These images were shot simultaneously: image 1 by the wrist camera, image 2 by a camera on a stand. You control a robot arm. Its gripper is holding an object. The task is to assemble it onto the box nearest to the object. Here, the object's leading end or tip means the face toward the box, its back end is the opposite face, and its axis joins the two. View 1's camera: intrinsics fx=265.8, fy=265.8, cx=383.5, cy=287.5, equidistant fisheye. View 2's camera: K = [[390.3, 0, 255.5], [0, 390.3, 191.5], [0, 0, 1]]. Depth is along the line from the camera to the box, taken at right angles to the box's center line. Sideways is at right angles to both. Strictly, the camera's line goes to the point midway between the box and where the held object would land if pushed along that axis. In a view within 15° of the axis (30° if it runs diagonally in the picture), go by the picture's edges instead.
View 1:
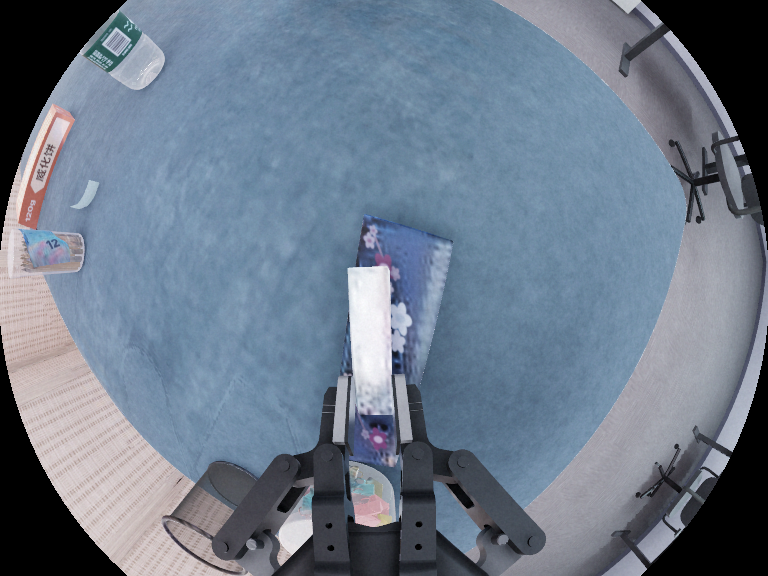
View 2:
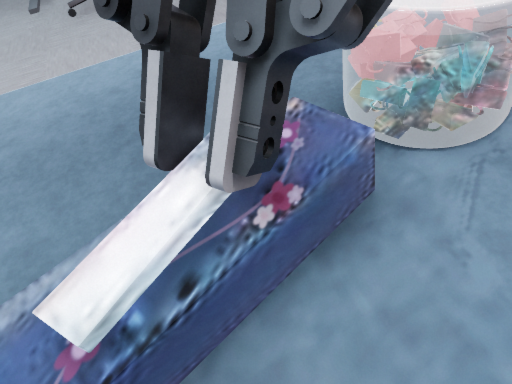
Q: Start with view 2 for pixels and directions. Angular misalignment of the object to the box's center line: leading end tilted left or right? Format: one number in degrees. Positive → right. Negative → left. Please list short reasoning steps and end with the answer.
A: Leading end at (165, 231)
10 mm back along its center line: (154, 210)
If it were straight, that would be at (154, 210)
The difference has a component of 0.6 px left
At about 3.46 px/mm, that's 0.6 / 3.46 = 0.2 mm
Its back end leans asin(0.2 / 10) = 1° that way, so its leading end points right
Answer: 1
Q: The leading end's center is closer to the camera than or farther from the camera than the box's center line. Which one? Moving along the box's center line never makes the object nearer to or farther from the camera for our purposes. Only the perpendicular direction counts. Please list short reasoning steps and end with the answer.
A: View 2: leading end at (165, 231), box at (198, 223)
View 1: leading end at (371, 342), box at (381, 360)
Let g be the gap along the axis, d the offset away from view 2's camera, and s the offset to the right in view 2
s ≈ -11.2 mm
In view 2 it looks 1.7 mm out along the axis: 0.69 g + 0.72 d + 0.04 s = 1.7
In view 1 it looks -5.5 mm across the axis (right is positive): 0.87 d - 0.5 s = -5.5
Solving: g = 16.4 mm, d = -12.8 mm
Answer: closer
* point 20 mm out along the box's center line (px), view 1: (381, 373)
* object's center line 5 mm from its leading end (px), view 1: (371, 345)
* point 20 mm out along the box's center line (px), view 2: (183, 185)
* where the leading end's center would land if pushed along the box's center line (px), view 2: (181, 260)
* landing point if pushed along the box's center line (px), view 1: (372, 335)
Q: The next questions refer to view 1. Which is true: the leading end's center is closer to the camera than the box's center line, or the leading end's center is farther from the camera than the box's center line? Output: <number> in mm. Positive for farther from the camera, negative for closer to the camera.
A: -15.6
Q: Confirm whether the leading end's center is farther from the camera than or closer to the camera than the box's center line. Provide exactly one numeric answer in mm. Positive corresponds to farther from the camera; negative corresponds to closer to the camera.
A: -15.6
